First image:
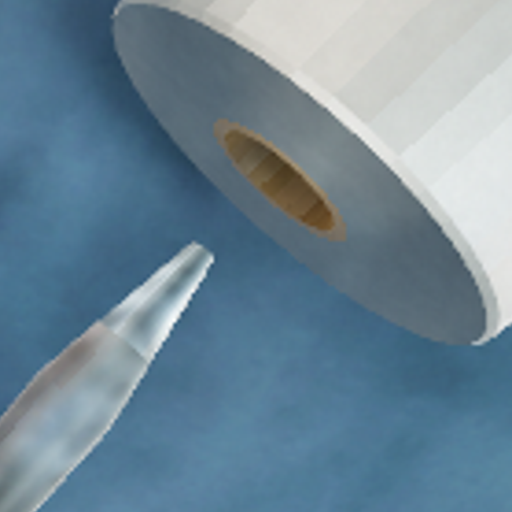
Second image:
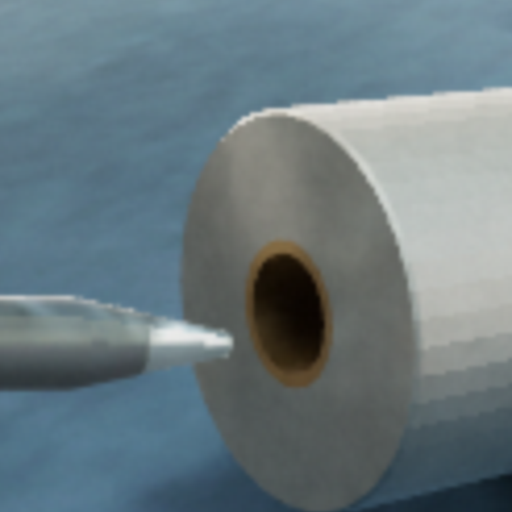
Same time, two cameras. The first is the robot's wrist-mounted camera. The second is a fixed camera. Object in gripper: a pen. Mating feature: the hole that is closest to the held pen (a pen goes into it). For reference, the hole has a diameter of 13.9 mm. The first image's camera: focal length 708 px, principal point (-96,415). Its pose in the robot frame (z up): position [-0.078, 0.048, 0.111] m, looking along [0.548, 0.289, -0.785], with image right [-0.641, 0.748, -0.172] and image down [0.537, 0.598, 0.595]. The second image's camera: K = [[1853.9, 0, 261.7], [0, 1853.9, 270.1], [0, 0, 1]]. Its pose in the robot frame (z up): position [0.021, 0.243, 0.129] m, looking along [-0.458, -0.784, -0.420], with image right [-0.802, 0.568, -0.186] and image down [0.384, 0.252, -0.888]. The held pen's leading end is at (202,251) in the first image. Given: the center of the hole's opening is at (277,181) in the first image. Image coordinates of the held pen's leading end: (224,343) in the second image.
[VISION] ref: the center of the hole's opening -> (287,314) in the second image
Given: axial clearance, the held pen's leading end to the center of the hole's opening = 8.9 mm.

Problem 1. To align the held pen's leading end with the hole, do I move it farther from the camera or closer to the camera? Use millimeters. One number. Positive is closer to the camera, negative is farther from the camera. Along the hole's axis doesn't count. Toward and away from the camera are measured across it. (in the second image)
0

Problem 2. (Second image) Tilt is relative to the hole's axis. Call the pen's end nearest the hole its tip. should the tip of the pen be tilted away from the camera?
no

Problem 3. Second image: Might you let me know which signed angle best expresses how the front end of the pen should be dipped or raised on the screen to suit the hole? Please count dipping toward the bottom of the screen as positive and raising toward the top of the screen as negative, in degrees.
-8°

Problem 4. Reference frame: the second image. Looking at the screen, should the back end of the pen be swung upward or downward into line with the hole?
downward

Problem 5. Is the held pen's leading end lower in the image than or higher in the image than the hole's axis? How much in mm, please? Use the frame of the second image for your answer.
lower, 2 mm

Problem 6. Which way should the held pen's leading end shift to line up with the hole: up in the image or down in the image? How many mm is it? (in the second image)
up, 2 mm
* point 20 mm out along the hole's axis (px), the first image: (123,328)
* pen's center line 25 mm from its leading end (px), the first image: (46,431)
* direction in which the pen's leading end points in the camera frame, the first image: [0.63, -0.76, -0.17]
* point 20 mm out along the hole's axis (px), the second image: (135,339)
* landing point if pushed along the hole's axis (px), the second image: (290,332)
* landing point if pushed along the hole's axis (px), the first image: (272,184)

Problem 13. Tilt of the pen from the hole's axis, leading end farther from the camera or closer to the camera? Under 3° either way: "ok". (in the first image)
farther
